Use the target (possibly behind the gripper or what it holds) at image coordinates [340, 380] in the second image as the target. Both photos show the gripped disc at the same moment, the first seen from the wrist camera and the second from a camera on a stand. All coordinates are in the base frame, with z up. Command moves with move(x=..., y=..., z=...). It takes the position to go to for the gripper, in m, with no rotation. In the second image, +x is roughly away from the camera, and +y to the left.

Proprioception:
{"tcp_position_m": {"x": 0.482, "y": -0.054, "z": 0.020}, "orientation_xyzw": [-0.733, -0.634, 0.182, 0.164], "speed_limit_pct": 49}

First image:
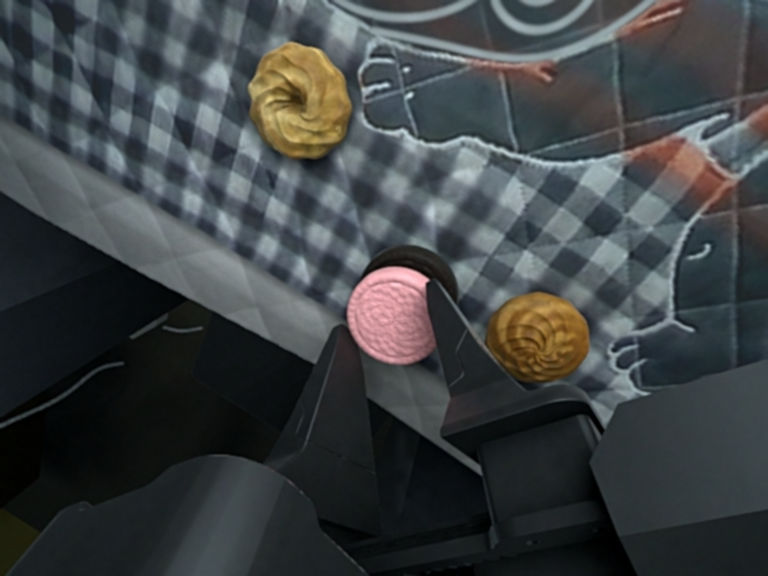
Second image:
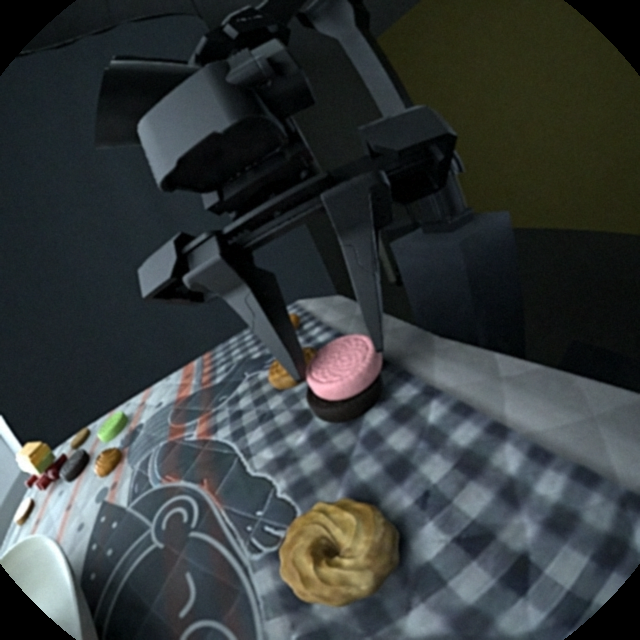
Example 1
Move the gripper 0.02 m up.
move(x=0.482, y=-0.054, z=0.040)
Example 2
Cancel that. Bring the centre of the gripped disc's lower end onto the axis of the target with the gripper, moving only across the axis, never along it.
move(x=0.480, y=-0.049, z=0.020)
